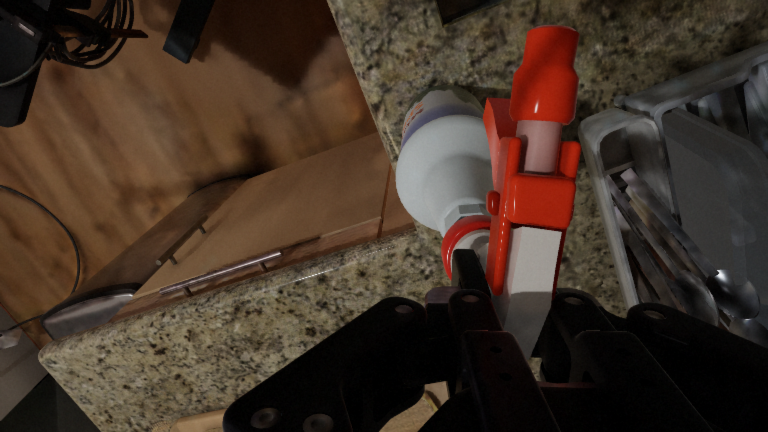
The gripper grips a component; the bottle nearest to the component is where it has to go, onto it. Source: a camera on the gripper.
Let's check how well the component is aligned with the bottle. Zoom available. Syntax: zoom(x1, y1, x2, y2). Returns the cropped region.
zoom(280, 32, 680, 432)
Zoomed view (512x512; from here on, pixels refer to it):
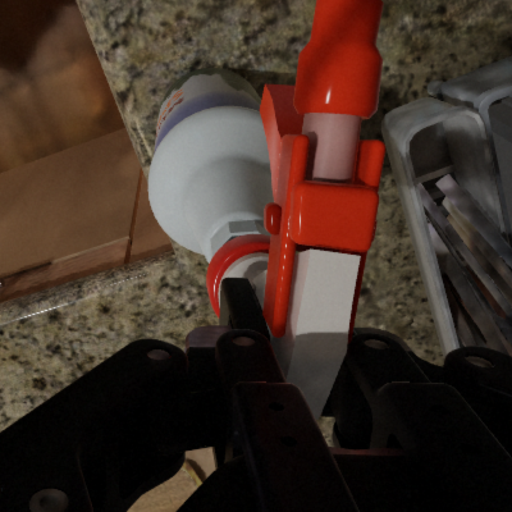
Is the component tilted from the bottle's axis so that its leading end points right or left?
Left
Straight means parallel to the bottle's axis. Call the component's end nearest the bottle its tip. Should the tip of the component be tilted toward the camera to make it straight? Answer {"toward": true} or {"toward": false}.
{"toward": true}
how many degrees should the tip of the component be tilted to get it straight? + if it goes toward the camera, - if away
+14°
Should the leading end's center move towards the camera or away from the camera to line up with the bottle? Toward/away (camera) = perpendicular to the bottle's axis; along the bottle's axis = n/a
Away
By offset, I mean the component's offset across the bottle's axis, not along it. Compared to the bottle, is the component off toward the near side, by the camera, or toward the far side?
Toward the near side, 7.7 mm.
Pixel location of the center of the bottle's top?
[244, 260]
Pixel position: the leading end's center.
[253, 279]
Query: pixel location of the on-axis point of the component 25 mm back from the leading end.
[265, 300]
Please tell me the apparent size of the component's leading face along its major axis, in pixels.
95
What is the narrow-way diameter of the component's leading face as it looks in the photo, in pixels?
90
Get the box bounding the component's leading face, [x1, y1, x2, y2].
[206, 233, 300, 324]
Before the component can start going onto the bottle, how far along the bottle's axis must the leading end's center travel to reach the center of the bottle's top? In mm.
29.6 mm
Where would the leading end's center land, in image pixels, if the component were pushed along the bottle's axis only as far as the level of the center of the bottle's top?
[243, 243]
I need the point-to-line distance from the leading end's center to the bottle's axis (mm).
7.8
